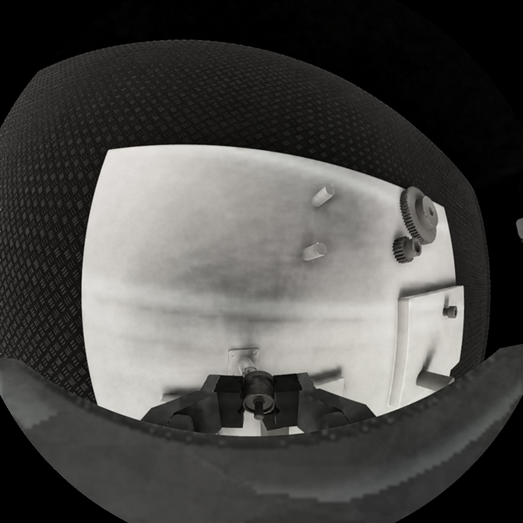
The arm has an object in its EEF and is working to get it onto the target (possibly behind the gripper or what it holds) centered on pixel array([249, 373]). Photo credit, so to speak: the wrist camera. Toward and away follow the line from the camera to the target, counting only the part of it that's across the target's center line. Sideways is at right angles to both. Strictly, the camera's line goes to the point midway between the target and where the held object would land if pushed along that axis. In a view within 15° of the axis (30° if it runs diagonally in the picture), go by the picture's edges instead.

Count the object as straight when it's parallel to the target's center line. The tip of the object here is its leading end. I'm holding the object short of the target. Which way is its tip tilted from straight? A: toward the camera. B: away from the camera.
A

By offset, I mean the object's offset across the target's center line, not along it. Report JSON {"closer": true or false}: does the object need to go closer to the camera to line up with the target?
{"closer": true}

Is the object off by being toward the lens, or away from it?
Away from the lens, 0.9 mm.

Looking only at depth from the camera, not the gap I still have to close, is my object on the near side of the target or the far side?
It's on the far side.

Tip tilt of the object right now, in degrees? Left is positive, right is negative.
-18.1°

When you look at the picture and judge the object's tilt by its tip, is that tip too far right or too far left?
The tip is too far right.

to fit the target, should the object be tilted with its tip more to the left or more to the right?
left

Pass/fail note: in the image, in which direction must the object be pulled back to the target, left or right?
Left

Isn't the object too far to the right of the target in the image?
Yes

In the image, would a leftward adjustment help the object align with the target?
Yes
